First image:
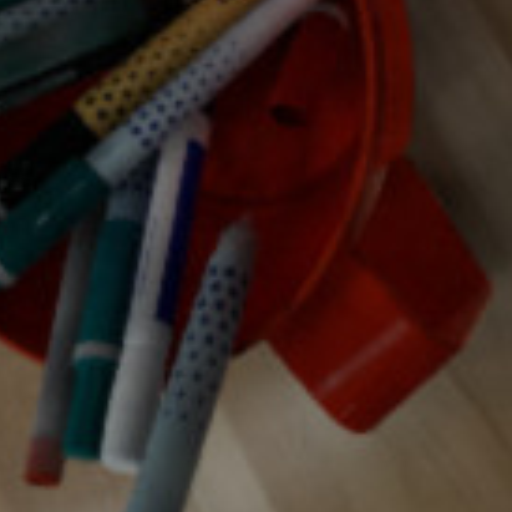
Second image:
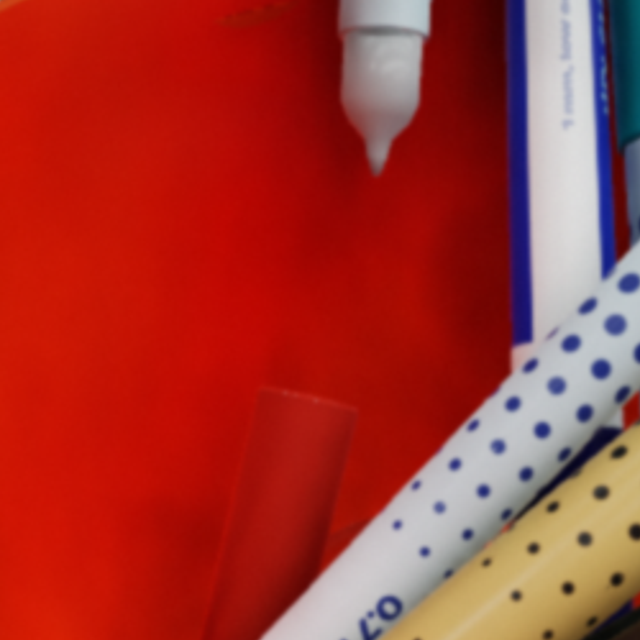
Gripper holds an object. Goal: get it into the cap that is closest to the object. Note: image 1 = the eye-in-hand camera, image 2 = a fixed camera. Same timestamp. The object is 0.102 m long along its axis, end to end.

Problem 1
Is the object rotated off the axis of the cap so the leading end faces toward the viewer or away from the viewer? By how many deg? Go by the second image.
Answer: Away, 6 degrees

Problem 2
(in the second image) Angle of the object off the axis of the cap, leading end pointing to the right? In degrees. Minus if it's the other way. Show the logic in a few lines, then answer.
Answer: Leading end at (376, 175)
10 mm back along its center line: (380, 83)
If it were straight, that would be at (396, 88)
The difference has a component of 16.1 px to the left
At about 8.97 px/mm, that's 16.1 / 8.97 = 1.8 mm
Its tail end leans asin(1.8 / 10) = 10° that way, so its leading end points to the right
=> +10
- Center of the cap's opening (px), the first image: (288, 117)
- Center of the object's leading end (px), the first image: (249, 212)
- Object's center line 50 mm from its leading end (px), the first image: (184, 416)
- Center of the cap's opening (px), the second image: (307, 398)
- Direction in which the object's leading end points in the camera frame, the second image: [-0.05, 1.00, 0.08]
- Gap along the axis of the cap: 26.1 mm
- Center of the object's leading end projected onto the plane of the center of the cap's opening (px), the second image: (323, 402)
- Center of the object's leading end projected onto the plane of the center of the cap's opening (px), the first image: (285, 122)

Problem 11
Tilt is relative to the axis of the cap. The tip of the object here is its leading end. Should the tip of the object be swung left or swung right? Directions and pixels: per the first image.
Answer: It should be swung right.

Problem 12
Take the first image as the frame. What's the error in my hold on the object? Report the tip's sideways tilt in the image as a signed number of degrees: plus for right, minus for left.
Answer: -4°
